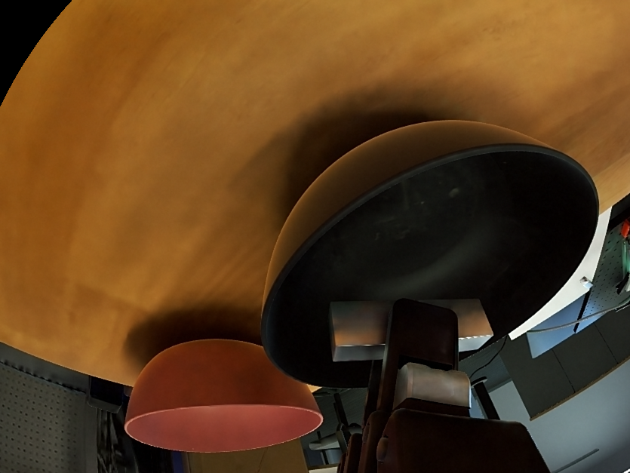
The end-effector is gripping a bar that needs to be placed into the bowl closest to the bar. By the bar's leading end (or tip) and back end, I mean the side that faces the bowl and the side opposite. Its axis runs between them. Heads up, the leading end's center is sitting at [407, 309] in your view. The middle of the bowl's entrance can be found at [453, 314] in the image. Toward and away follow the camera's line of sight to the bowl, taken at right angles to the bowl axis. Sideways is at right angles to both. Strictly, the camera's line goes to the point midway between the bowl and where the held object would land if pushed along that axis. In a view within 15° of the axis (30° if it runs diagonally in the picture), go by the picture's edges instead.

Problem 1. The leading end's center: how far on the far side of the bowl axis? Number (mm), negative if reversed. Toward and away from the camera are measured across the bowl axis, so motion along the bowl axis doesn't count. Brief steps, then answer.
Leading end at [407, 309], bowl at [453, 314]
Gap along the axis ≈ 3.9 mm
Pushed straight in, it lands at [403, 300]
Its miss has a component of 33.7 px to the near side
Scale that way ≈ 1.05 px/mm
Offset = 33.7 / 1.05 = 32.1 mm
Answer: -32.1
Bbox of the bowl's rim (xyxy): [266, 150, 596, 388]
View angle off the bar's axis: 62°
